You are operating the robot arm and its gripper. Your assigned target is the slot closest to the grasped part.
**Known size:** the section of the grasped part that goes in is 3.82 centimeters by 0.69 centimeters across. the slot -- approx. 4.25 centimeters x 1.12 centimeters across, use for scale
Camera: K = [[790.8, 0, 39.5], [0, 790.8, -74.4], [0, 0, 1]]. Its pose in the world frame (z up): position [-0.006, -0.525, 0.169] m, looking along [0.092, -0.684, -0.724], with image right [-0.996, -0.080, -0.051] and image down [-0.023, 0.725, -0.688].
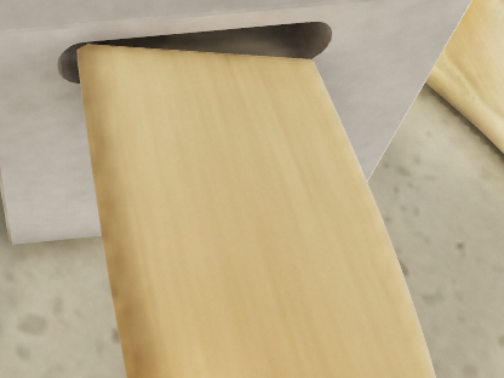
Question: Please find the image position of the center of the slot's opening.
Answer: (194, 53)
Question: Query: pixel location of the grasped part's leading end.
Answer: (196, 57)
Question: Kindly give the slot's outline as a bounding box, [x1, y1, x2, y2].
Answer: [57, 22, 331, 83]
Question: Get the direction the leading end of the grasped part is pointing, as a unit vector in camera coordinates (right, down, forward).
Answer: [-0.08, -0.61, 0.79]
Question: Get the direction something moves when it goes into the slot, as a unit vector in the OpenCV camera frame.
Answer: [-0.08, -0.72, 0.69]
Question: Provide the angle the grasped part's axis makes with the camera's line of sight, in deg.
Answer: 49°
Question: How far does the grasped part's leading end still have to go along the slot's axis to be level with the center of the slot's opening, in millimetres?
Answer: 0.7 mm
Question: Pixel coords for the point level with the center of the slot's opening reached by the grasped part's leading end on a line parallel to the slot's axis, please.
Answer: (195, 53)
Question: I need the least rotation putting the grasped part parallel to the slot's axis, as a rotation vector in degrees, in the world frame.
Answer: [-9, -1, 0]
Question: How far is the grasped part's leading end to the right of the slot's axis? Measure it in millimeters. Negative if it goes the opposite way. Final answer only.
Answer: 0.2
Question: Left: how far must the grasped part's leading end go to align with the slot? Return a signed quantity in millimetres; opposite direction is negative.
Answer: 0.2
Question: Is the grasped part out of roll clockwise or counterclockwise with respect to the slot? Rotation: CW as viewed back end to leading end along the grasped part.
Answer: clockwise
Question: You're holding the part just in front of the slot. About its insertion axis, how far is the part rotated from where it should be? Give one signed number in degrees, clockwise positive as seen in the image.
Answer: +13°
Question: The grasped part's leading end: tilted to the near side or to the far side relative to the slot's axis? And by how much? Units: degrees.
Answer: far side, 8°
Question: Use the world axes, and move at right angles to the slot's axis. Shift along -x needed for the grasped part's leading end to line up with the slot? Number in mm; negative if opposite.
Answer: -0.2
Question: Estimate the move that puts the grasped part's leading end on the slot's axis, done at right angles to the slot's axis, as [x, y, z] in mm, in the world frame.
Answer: [0.2, 0.0, 0.1]
